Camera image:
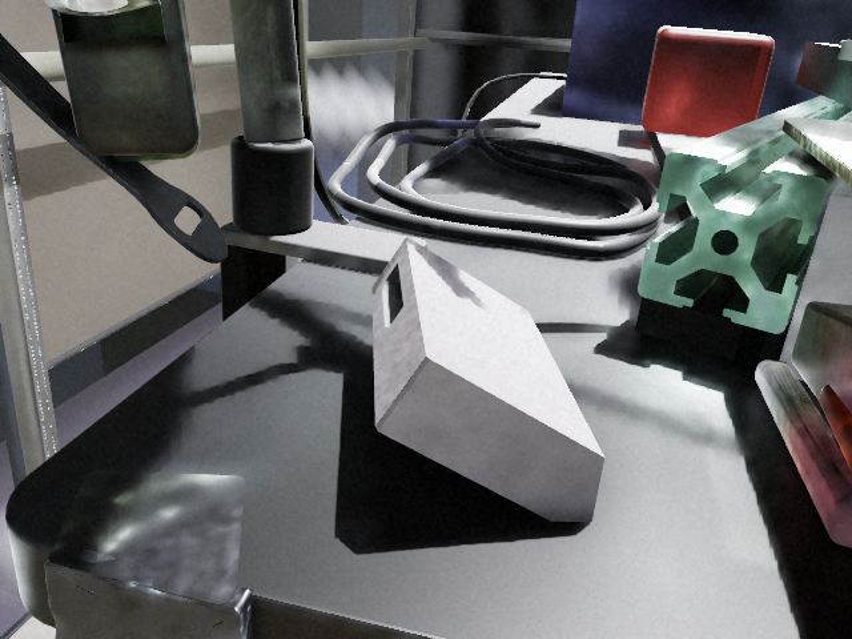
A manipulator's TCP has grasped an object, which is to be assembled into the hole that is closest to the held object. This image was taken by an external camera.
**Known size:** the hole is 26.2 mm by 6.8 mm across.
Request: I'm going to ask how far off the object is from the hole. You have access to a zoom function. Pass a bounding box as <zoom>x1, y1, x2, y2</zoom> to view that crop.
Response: <zoom>0, 0, 530, 530</zoom>
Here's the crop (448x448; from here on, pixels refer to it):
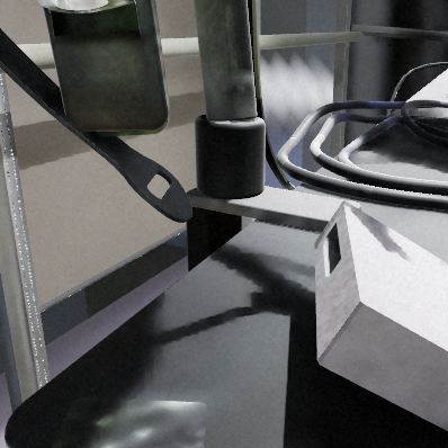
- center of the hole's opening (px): x=331, y=249
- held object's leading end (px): x=191, y=217
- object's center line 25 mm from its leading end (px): x=110, y=143
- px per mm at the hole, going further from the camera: 0.9
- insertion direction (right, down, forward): [0.83, 0.48, 0.28]
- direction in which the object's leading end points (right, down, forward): [0.65, 0.66, 0.37]
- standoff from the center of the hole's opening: 33.1 mm
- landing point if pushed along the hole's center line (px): x=305, y=281
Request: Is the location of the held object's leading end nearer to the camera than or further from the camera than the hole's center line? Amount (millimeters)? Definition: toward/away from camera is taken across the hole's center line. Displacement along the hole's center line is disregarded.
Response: 7.9 mm further
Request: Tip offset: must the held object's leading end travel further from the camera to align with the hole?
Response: no
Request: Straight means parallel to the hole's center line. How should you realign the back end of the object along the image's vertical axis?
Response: Tilt it down
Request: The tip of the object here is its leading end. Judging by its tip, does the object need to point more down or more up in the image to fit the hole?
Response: up
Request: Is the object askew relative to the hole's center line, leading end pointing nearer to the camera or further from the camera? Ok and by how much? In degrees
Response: 7° further
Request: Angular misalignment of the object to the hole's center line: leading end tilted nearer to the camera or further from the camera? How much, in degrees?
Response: 7° further
